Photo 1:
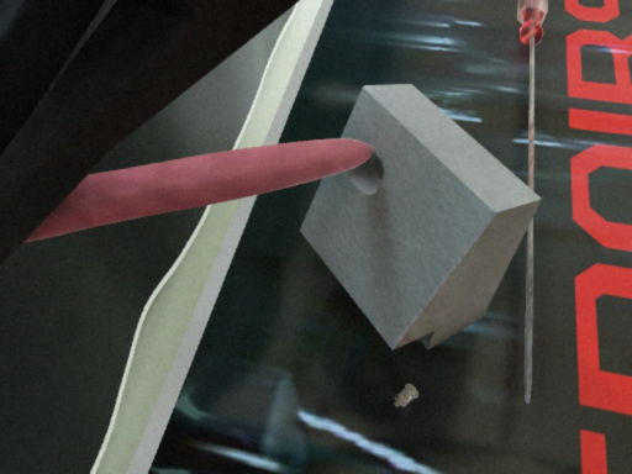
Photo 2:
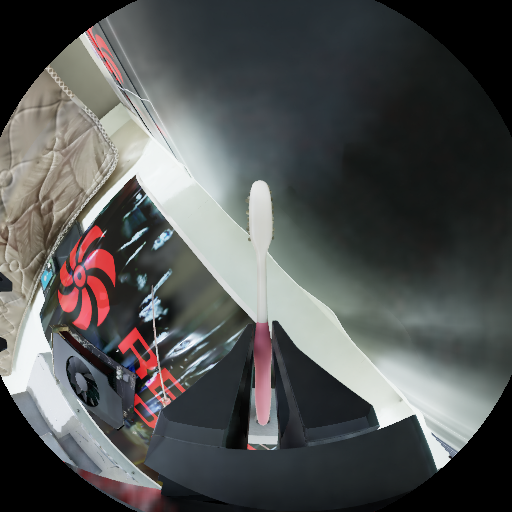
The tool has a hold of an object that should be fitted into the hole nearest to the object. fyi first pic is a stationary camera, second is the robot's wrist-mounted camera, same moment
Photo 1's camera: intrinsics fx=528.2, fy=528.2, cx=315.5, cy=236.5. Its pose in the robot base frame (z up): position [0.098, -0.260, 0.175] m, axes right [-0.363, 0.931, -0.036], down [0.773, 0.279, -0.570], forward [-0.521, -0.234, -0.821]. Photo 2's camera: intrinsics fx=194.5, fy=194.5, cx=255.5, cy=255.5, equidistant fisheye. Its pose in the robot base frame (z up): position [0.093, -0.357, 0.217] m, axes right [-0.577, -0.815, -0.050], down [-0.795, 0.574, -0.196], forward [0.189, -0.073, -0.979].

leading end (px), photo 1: (370, 149)
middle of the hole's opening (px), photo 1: (365, 170)
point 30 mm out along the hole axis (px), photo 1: (280, 184)
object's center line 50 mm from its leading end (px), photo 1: (207, 180)
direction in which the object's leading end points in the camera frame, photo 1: [0.79, -0.23, 0.57]
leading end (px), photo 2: (263, 424)
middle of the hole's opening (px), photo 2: (262, 418)
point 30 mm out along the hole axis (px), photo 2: (262, 401)
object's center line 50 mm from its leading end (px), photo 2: (262, 391)
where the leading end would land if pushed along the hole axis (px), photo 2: (263, 424)
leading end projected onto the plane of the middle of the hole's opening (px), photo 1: (373, 149)
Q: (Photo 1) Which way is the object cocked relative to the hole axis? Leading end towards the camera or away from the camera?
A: towards
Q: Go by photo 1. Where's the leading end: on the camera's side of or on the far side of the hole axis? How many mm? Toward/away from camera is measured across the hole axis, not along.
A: camera's side, 4.4 mm
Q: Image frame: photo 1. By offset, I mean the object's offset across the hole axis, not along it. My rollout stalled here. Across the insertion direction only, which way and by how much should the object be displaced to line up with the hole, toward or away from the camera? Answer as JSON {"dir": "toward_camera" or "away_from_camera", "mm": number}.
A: {"dir": "away_from_camera", "mm": 4.4}
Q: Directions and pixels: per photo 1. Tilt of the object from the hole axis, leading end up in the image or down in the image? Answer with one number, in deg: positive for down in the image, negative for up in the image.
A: -2
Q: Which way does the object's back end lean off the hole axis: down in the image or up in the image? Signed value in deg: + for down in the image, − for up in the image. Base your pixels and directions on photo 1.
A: 2
